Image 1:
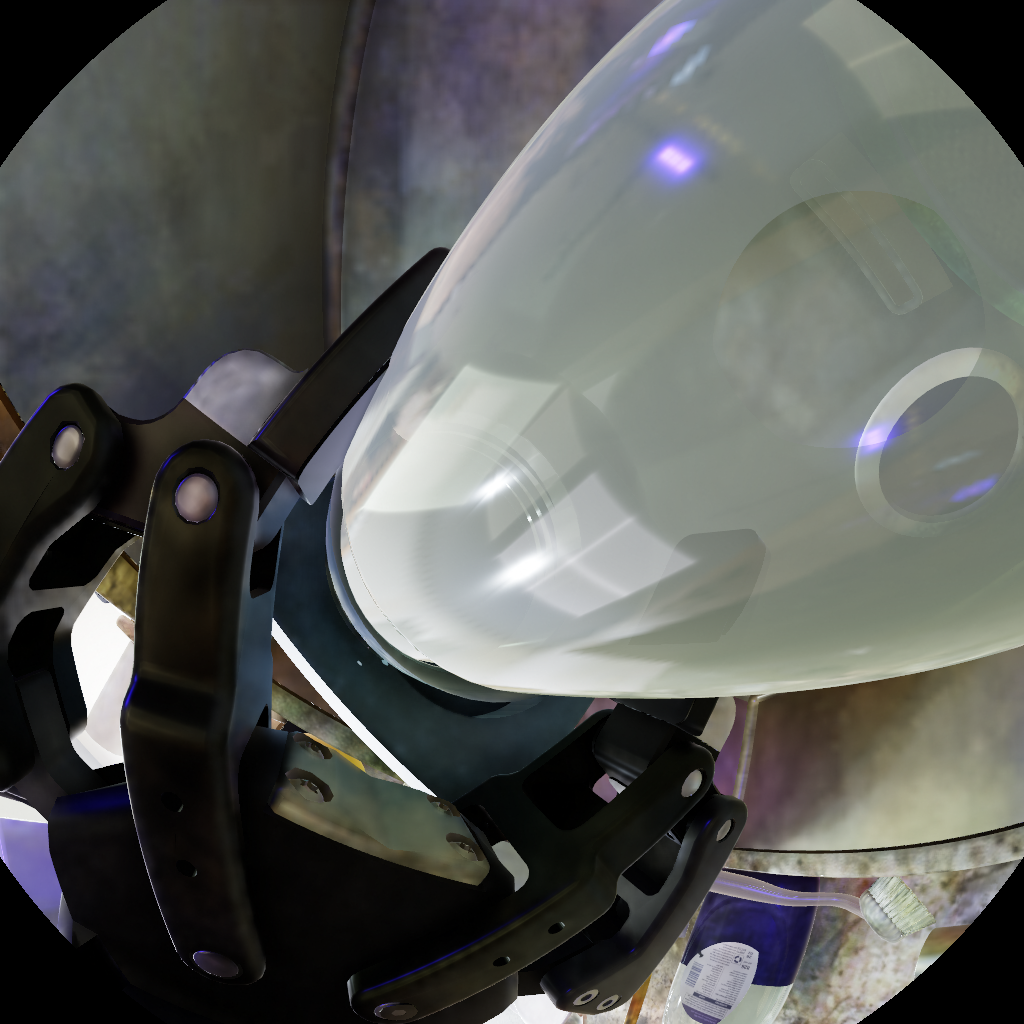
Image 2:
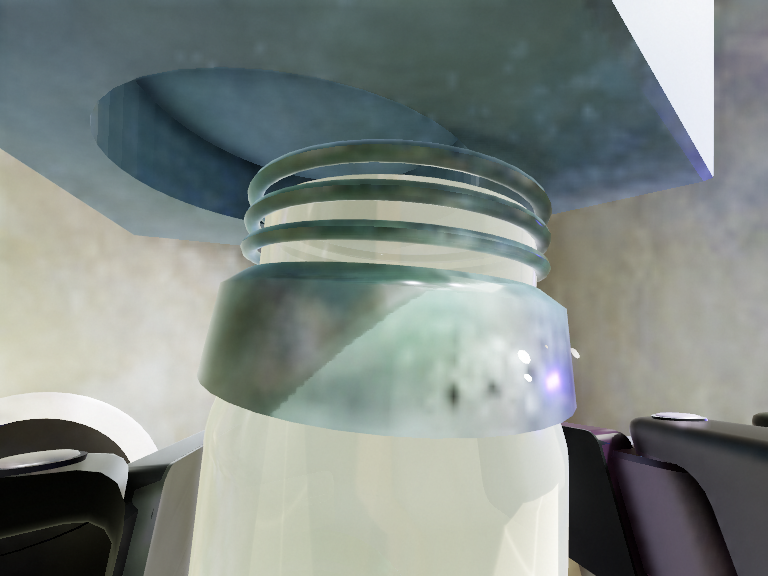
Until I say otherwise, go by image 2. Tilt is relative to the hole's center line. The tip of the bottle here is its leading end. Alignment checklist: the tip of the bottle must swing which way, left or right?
left
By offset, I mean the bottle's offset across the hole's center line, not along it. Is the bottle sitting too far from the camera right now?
Yes
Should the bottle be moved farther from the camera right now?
No
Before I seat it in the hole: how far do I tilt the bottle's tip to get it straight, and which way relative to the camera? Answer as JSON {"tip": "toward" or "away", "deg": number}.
{"tip": "toward", "deg": 4}
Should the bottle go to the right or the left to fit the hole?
It should go to the left.
